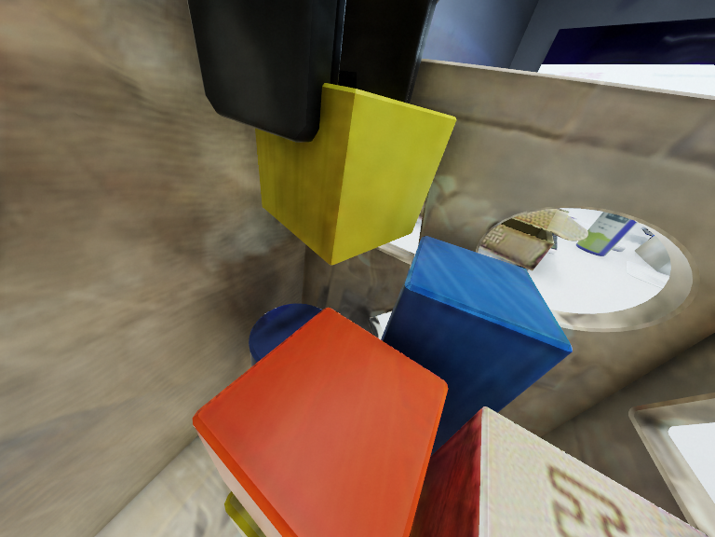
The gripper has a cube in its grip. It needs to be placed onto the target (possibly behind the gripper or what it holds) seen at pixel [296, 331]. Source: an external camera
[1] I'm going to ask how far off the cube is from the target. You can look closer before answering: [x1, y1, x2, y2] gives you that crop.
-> [150, 50, 550, 450]
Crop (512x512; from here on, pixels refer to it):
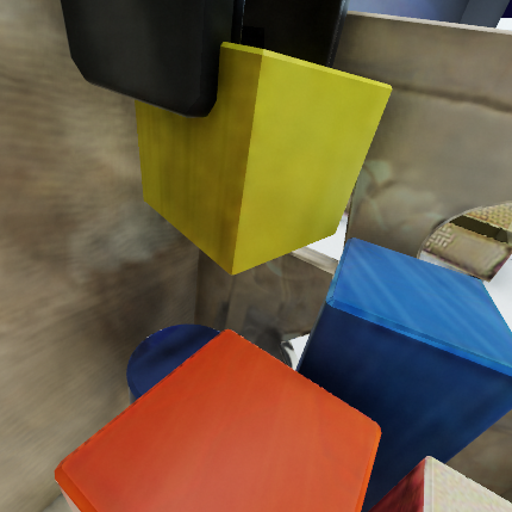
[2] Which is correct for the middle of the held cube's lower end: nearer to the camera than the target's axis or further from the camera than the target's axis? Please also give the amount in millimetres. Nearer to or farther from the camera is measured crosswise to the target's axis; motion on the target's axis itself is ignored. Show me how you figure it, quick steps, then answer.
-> Lower end at (242, 219), target at (187, 360)
Gap along the axis ≈ 38.2 mm
Pushed straight on, it lands at (222, 343)
Its miss has a component of 18.6 px further from the camera
Scale that way ≈ 2.87 px/mm
Offset = 18.6 / 2.87 = 6.5 mm
Final answer: Further, 6.5 mm
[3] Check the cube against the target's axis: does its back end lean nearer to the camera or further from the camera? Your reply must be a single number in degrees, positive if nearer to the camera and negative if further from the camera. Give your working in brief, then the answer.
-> Lower end at (242, 219)
20 mm back along its center line: (258, 110)
If it were straight, that would be at (260, 110)
The difference has a component of 0.8 px nearer to the camera
At about 0.56 px/mm, that's 0.8 / 0.56 = 1.4 mm
Its back end leans asin(1.4 / 20) = 4° that way, so its lower end points further from the camera
Final answer: 4
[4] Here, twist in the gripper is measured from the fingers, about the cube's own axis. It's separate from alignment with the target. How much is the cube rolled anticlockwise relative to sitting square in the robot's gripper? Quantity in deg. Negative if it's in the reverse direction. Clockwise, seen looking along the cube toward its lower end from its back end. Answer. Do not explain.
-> -17
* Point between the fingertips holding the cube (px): (225, 103)
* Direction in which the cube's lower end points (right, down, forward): [-0.18, 0.78, 0.60]
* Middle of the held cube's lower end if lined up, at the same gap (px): (196, 225)
